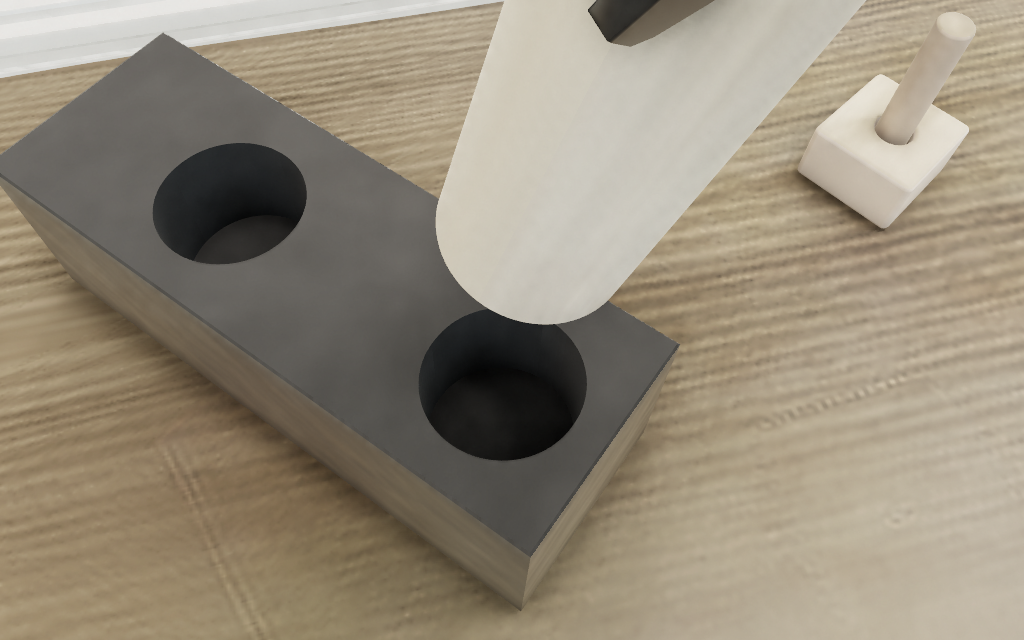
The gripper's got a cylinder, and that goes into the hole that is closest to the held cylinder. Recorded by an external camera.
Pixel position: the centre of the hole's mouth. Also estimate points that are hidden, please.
x=502, y=380
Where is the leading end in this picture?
x=535, y=231
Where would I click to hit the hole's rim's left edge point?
x=418, y=374
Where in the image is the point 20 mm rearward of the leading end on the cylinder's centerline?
x=575, y=159
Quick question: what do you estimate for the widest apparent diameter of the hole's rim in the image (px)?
168
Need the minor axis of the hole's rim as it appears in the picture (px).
152
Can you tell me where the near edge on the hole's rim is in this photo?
x=497, y=460
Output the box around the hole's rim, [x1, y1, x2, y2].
[419, 307, 586, 460]
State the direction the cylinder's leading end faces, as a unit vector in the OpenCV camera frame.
[-0.23, 0.36, 0.90]
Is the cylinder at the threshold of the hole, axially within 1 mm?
no
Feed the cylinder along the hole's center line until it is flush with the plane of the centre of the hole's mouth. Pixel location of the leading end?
x=524, y=350
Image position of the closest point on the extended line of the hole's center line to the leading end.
x=507, y=266
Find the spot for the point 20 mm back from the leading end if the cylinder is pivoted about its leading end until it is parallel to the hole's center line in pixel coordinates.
x=542, y=138
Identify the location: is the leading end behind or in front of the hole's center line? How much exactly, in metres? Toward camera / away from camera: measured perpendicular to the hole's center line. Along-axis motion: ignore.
0.0065 m behind
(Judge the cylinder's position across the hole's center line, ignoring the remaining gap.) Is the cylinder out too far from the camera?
Yes
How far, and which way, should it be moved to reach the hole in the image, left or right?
3.6 mm left
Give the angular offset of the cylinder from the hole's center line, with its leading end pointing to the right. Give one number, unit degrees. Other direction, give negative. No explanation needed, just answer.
-12.1
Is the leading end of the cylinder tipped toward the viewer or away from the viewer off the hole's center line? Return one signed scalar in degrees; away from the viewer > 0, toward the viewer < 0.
+7.2
